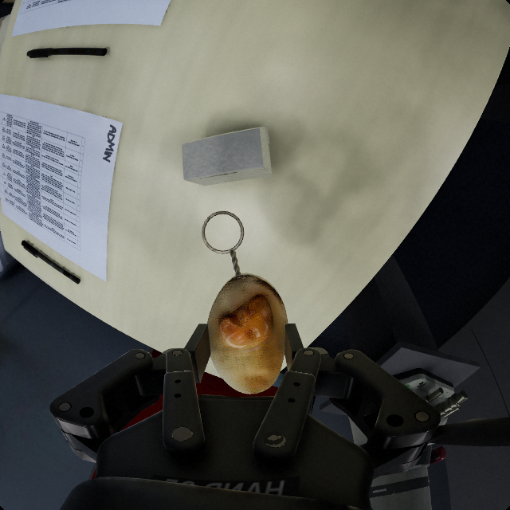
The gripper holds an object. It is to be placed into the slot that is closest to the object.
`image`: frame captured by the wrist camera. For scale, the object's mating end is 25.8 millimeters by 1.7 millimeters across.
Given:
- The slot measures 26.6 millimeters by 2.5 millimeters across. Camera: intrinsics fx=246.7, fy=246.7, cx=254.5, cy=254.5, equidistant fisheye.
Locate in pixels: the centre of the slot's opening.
(217, 175)
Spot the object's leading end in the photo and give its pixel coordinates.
(220, 211)
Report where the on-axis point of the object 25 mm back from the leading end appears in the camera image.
(224, 252)
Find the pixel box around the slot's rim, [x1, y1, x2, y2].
[199, 171, 237, 178]
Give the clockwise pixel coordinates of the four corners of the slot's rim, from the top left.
(199, 178), (236, 171), (237, 172), (200, 178)
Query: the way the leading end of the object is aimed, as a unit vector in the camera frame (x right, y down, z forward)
[-0.08, -0.99, -0.13]
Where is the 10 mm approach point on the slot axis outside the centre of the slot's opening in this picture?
(219, 190)
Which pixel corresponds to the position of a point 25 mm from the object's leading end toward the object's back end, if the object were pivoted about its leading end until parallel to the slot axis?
(224, 252)
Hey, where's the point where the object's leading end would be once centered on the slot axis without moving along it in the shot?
(221, 212)
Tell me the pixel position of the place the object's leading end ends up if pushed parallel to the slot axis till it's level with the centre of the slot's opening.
(217, 170)
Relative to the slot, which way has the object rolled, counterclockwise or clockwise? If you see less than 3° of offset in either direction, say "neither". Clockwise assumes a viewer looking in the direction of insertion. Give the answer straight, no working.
clockwise
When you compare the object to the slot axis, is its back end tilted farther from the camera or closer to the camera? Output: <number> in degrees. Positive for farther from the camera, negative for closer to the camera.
1
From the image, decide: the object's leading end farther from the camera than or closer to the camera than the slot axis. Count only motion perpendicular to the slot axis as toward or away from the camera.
closer
